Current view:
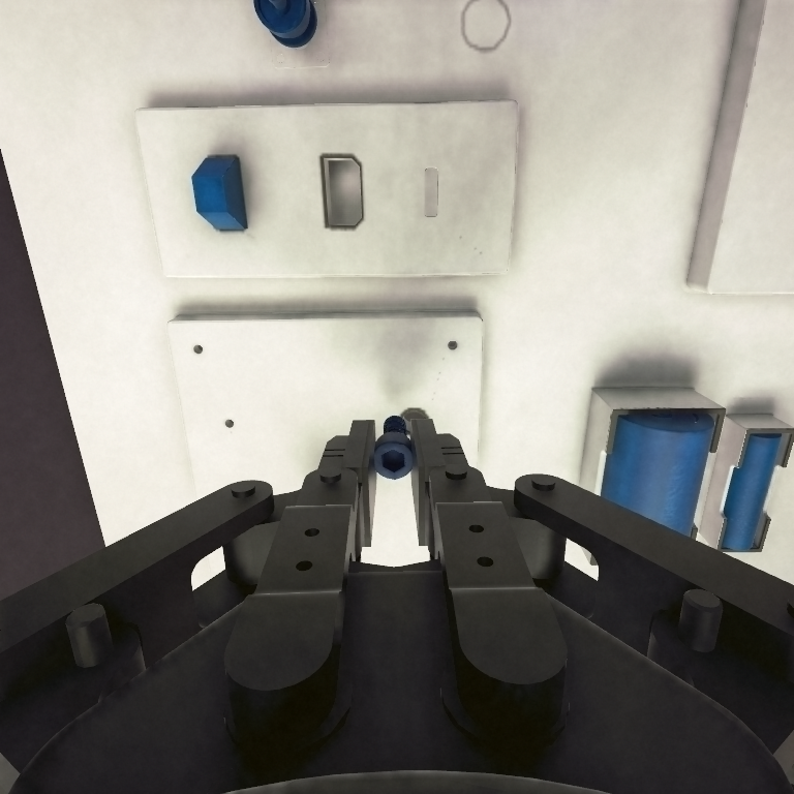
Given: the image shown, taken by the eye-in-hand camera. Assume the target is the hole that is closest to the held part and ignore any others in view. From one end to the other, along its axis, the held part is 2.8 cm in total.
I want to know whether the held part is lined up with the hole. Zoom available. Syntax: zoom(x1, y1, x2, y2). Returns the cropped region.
zoom(320, 370, 450, 500)
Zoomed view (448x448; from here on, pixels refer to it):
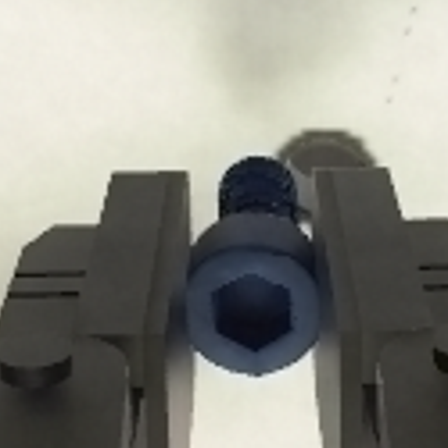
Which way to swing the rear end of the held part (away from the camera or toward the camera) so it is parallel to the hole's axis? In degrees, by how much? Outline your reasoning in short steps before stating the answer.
Leading end at [257, 190]
20 mm back along its center line: [254, 272]
If it were straight, that would be at [253, 281]
The difference has a component of 8.7 px toward the camera
At about 9.87 px/mm, that's 8.7 / 9.87 = 0.9 mm
Its rear end leans asin(0.9 / 20) = 3° that way, so its leading end points away from the camera
Final answer: 3° away
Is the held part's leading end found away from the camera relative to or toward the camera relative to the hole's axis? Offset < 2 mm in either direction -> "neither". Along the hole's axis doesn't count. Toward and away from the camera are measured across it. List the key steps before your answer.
Leading end at [257, 190], hole at [326, 179]
Gap along the axis ≈ 11.4 mm
Pushed straight in, it lands at [259, 146]
Its miss has a component of 32.6 px toward the camera
Scale that way ≈ 8.51 px/mm
Offset = 32.6 / 8.51 = 3.8 mm
Final answer: Toward
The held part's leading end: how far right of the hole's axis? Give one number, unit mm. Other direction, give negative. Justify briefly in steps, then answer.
Leading end at [257, 190], hole at [326, 179]
Gap along the axis ≈ 11.4 mm
Pushed straight in, it lands at [259, 146]
Its miss has a component of 66.3 px left
Scale that way ≈ 9.34 px/mm
Offset = 66.3 / 9.34 = 7.1 mm
Final answer: -7.1
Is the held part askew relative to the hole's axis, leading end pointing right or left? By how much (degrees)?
0°
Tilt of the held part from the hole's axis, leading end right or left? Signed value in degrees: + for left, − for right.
0
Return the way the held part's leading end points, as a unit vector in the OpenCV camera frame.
[0.01, -0.32, 0.95]
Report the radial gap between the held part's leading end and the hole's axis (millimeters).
8.1
